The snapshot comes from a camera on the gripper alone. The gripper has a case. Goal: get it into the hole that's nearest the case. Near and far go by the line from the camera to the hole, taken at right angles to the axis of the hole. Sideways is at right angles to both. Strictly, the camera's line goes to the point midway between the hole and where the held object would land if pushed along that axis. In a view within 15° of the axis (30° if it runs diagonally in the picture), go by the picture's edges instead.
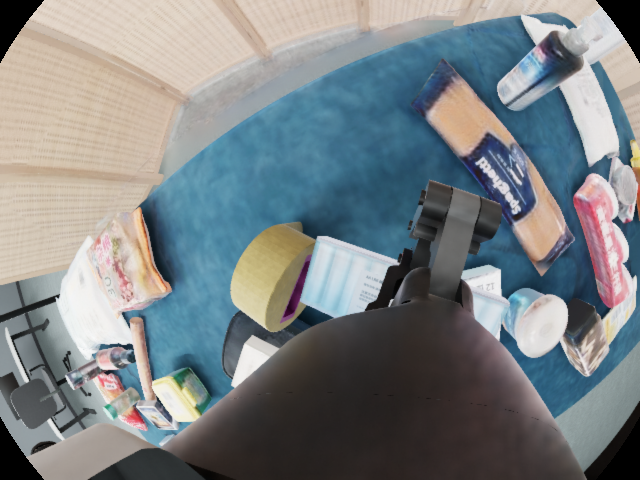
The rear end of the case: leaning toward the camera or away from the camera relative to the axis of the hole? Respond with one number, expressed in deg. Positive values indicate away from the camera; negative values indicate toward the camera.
-5
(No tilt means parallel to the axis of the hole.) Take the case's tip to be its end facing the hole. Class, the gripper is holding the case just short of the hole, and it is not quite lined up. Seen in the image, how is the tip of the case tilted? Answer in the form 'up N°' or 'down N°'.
down 6°
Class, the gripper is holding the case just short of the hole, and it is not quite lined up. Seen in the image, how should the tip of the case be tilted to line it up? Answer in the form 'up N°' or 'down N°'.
up 6°
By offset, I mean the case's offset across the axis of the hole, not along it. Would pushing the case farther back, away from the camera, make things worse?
No
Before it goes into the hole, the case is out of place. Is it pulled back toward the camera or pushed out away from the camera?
Pulled back
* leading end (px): (311, 268)
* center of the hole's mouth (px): (299, 289)
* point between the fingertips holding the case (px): (401, 302)
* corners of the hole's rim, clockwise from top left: (305, 261), (316, 259), (294, 312), (282, 318)
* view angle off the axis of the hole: 70°
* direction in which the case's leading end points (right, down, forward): [-0.85, -0.30, 0.42]
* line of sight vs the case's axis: 65°
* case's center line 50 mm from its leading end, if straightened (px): (368, 298)
